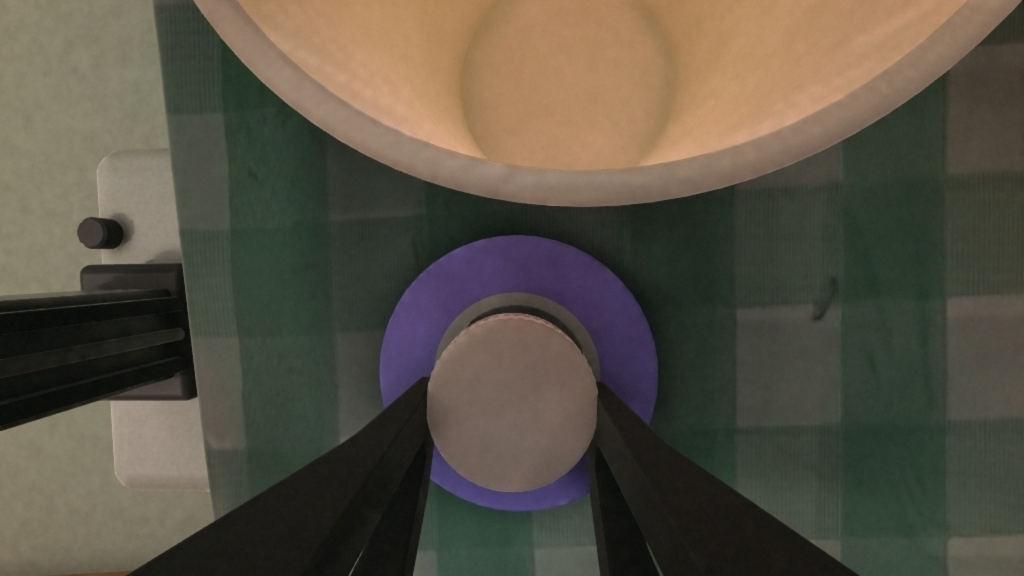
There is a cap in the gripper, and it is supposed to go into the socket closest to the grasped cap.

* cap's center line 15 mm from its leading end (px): [512, 404]
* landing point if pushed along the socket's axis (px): [516, 376]
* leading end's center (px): [512, 391]
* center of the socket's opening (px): [516, 375]
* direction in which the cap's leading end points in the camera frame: [0.00, 0.02, 1.00]
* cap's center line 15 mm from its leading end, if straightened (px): [507, 409]

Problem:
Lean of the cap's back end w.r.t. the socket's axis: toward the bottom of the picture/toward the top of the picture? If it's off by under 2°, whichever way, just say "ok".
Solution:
up

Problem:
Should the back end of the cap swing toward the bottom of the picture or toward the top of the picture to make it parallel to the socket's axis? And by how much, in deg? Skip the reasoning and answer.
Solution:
down, 4°

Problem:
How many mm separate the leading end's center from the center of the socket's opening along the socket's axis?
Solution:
Can't tell exactly from nearly end-on: about 13 to 28 mm. A look from the side would settle it.
